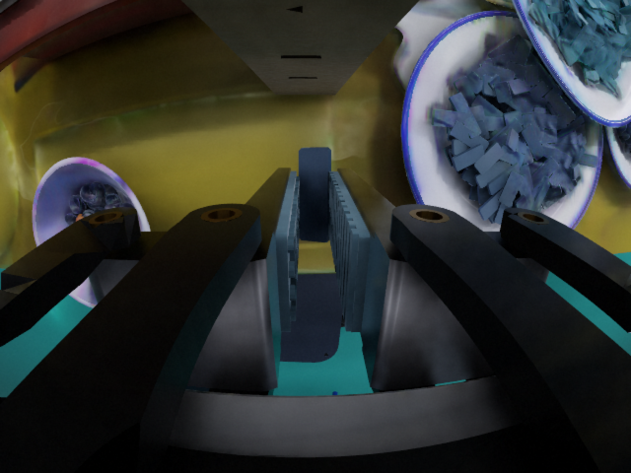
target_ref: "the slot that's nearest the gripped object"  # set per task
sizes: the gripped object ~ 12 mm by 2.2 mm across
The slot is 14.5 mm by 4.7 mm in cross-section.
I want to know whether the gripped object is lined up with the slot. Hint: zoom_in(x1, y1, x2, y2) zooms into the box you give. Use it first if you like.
zoom_in(160, 20, 450, 310)
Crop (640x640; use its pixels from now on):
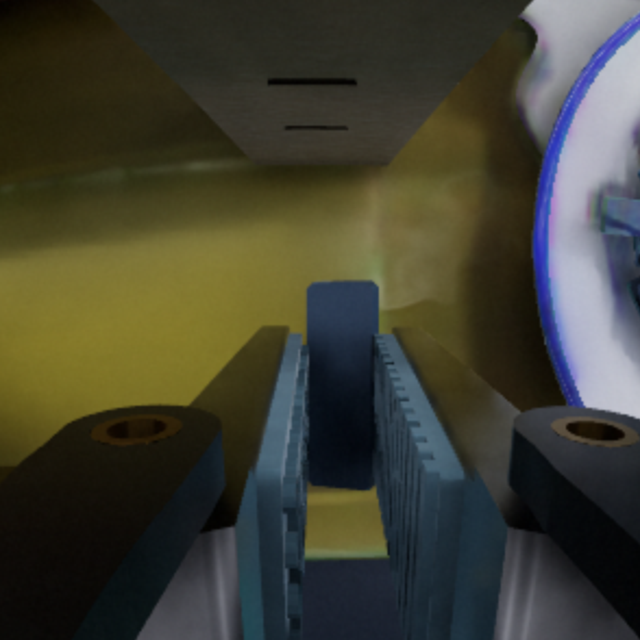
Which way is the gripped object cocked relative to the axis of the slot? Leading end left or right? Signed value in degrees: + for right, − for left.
0
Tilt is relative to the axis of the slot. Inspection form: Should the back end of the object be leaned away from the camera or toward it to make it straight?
The back end should be leaned 7° away from the camera.
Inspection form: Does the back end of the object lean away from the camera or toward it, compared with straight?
The back end leans 7° toward the camera.
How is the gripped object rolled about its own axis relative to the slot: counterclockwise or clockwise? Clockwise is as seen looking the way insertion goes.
Counterclockwise
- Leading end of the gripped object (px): x=341, y=280
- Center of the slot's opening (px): x=311, y=81
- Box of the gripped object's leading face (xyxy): [307, 279, 378, 281]
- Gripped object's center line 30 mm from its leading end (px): x=340, y=463
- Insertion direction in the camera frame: [0.01, -0.94, -0.34]
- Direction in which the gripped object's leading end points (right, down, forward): [0.00, -0.98, -0.22]
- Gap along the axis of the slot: 33 mm
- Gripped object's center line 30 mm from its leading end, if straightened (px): x=338, y=457
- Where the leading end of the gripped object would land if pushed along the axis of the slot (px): x=344, y=82
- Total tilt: 7 degrees
